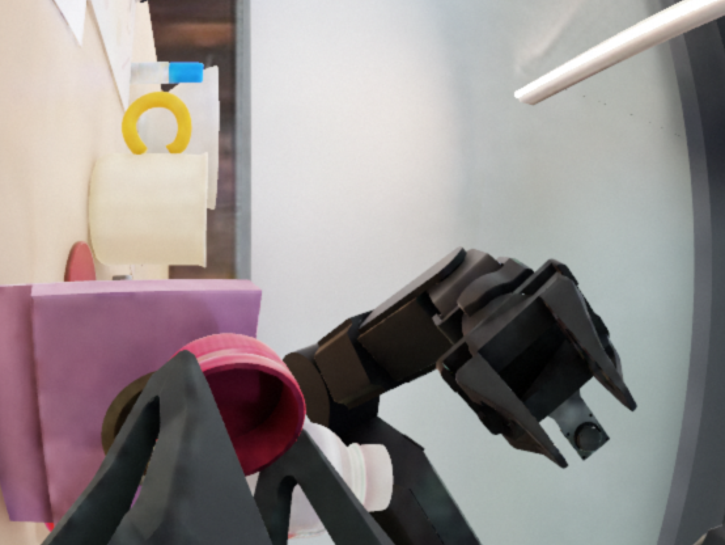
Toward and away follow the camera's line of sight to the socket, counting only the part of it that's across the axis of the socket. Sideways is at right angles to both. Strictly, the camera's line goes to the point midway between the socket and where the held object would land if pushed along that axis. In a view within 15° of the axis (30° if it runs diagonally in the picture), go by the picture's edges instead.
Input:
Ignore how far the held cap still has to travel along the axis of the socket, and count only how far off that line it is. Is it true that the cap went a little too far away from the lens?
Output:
No

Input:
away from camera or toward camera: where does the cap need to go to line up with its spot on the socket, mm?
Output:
away from camera, 24.1 mm

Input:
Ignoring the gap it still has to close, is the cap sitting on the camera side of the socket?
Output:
Yes

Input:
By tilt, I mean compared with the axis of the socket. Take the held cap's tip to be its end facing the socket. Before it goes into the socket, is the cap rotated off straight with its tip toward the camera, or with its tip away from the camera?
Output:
It's rotated with its tip toward the camera.

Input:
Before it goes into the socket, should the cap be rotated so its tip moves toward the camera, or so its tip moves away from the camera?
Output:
It should be rotated so its tip moves away from the camera.

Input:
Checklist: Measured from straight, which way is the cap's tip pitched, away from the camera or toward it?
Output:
The tip is pitched 5° toward the camera.

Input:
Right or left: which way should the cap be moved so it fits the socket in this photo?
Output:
left

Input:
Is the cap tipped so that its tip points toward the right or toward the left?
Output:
Its tip points toward the right.

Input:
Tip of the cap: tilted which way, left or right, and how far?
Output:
9° to the right
